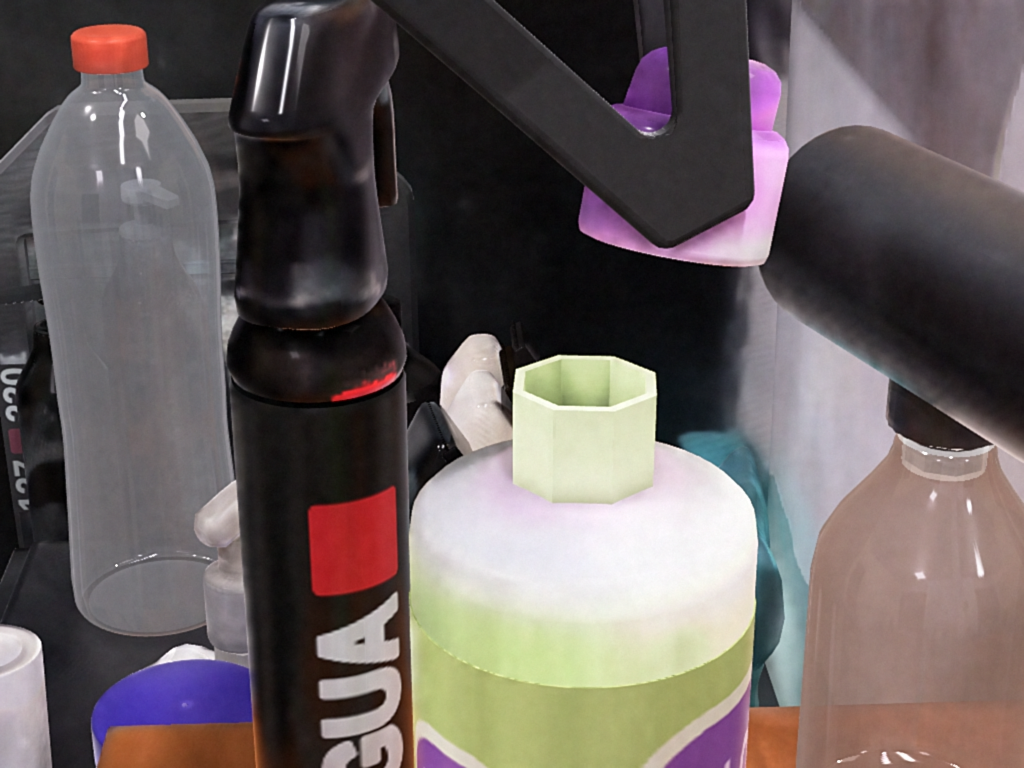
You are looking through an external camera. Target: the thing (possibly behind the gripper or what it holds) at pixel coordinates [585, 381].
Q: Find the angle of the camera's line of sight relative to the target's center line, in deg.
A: 67
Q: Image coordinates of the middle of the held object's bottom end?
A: [671, 247]
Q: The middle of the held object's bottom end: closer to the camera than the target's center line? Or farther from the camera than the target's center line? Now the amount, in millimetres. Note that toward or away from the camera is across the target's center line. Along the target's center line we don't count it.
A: 2 mm farther
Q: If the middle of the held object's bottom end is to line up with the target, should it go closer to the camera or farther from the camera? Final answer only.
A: closer
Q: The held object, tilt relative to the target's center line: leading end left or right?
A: left
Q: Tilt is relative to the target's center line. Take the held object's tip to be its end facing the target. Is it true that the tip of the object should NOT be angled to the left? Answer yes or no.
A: yes
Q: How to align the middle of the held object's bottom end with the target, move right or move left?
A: left
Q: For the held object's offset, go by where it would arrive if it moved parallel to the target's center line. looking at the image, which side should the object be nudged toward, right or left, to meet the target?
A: left
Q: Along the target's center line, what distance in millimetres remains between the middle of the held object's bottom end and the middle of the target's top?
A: 21 mm
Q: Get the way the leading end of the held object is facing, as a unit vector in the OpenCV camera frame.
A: [-0.17, 0.96, 0.21]
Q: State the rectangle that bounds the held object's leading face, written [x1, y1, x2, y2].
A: [576, 227, 766, 268]
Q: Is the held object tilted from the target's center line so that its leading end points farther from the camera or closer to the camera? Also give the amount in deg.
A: 12° closer
